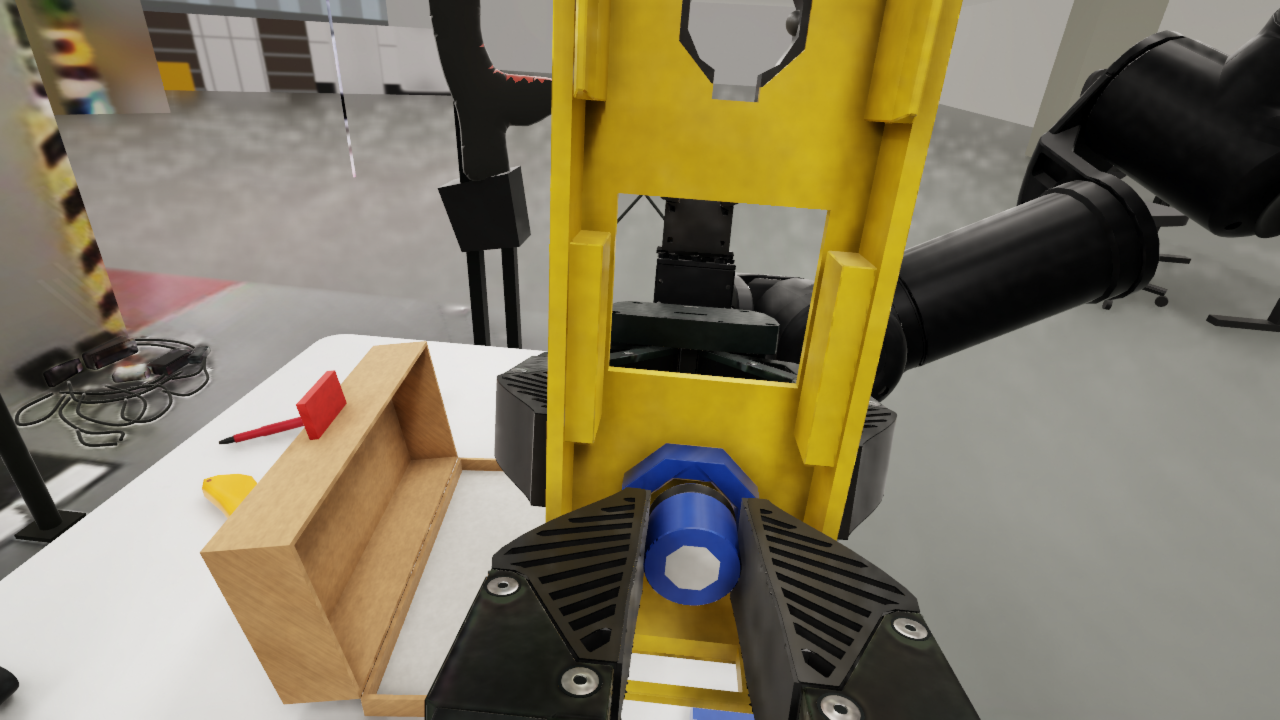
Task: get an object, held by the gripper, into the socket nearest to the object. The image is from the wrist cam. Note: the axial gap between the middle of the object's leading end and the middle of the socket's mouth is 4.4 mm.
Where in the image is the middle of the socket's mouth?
x=687, y=520
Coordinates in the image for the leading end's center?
x=691, y=515
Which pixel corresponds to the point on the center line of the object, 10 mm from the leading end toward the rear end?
x=691, y=540
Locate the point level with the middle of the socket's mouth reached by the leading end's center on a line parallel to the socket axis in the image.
x=690, y=505
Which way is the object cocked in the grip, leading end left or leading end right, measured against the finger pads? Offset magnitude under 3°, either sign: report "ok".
ok
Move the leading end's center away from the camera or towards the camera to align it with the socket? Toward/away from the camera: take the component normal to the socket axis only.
away
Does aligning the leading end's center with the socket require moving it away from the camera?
yes
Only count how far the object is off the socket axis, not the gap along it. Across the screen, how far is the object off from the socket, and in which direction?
1 mm to the right
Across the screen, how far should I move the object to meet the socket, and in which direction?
1 mm to the left
